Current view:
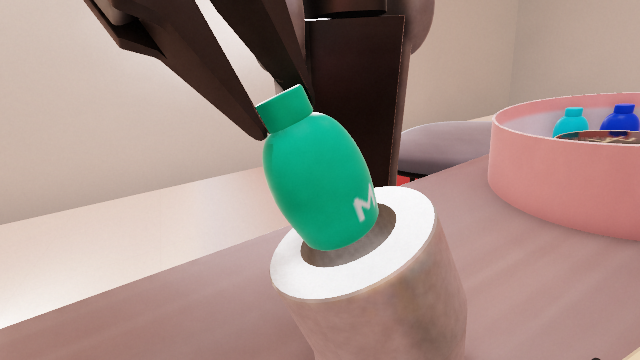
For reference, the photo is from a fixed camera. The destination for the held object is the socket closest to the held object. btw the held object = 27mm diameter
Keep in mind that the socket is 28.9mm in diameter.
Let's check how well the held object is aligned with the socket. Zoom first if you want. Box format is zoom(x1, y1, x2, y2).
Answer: zoom(200, 40, 510, 350)
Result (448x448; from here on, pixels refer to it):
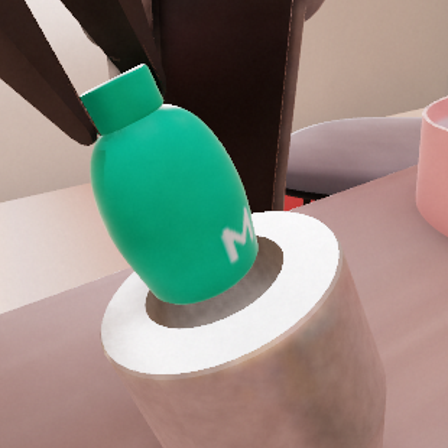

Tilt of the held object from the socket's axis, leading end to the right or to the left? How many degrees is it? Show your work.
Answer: Leading end at (205, 268)
30 mm back along its center line: (139, 136)
If it were straight, that would be at (141, 135)
The difference has a component of 1.9 px to the left
At about 5.52 px/mm, that's 1.9 / 5.52 = 0.3 mm
Its rear end leans asin(0.3 / 30) = 1° that way, so its leading end points to the right
Answer: 1° right
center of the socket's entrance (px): (211, 276)
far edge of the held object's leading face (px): (195, 246)
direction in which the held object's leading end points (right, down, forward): [0.42, 0.85, 0.32]

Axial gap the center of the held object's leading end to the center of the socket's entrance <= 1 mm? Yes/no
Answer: yes
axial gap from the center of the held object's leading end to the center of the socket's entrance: 0.2 mm
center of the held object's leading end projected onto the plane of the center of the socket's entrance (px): (206, 269)
